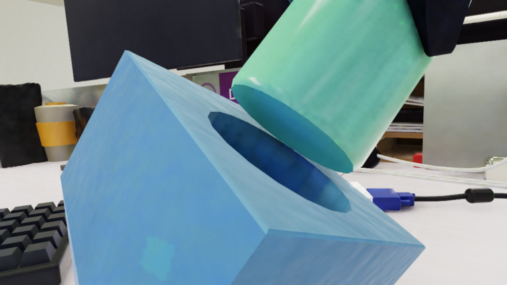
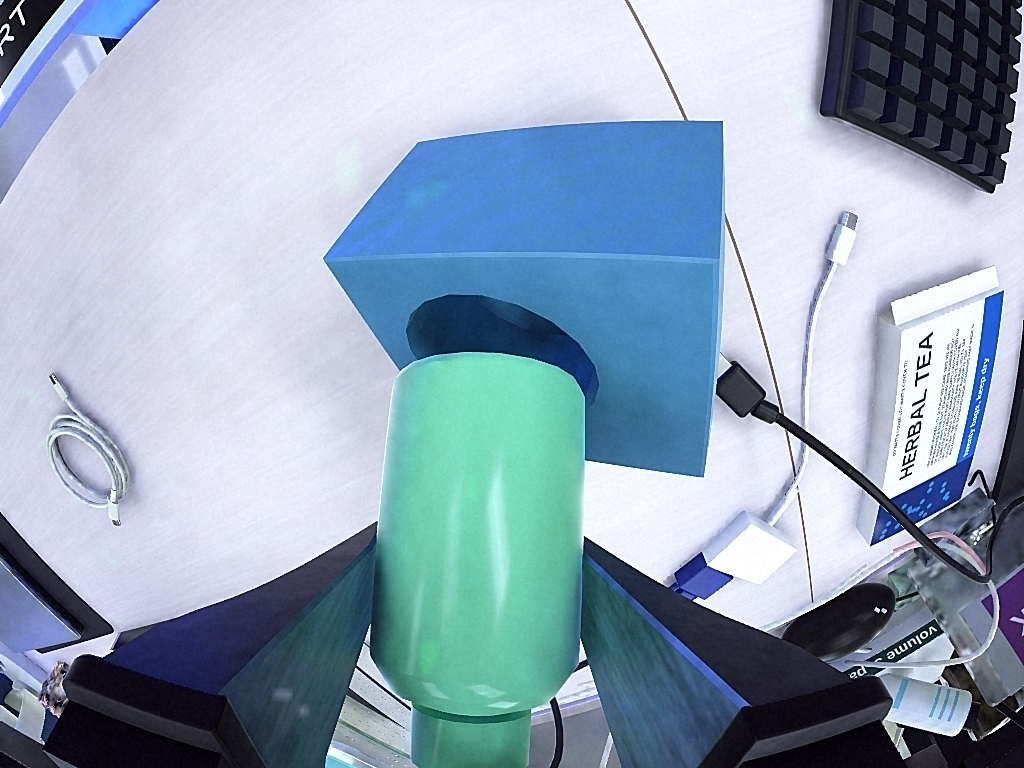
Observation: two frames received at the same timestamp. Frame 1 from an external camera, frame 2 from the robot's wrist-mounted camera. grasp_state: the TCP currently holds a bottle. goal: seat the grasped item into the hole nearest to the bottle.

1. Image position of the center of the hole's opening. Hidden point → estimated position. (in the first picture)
(280, 157)

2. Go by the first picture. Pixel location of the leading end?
(289, 131)

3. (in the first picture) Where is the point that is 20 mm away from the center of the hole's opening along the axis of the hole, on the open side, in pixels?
(316, 104)

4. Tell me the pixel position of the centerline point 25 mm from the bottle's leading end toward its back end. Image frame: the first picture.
(333, 69)

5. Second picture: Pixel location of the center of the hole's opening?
(499, 366)

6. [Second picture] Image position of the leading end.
(488, 388)

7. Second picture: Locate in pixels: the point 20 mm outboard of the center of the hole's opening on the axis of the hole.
(472, 431)

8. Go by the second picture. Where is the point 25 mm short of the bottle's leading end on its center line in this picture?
(482, 488)

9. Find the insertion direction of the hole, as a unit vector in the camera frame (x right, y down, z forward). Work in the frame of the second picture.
[0.31, -0.81, 0.50]

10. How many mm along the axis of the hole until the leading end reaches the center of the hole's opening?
9 mm

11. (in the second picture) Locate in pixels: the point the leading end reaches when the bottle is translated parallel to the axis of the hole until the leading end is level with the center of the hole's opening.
(500, 361)

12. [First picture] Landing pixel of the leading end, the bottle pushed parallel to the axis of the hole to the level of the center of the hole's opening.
(274, 153)

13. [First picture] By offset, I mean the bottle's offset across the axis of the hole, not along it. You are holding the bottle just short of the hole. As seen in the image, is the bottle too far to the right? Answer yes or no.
No

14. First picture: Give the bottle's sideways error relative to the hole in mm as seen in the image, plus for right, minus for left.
-2 mm

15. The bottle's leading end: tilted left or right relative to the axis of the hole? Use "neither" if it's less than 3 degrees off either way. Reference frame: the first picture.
neither

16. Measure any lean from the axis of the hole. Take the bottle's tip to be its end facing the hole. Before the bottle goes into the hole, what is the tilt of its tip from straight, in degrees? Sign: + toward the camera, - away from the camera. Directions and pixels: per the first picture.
+20°

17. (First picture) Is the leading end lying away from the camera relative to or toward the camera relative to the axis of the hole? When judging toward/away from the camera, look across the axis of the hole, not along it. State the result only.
Toward

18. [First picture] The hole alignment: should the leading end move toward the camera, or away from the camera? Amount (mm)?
1 mm away
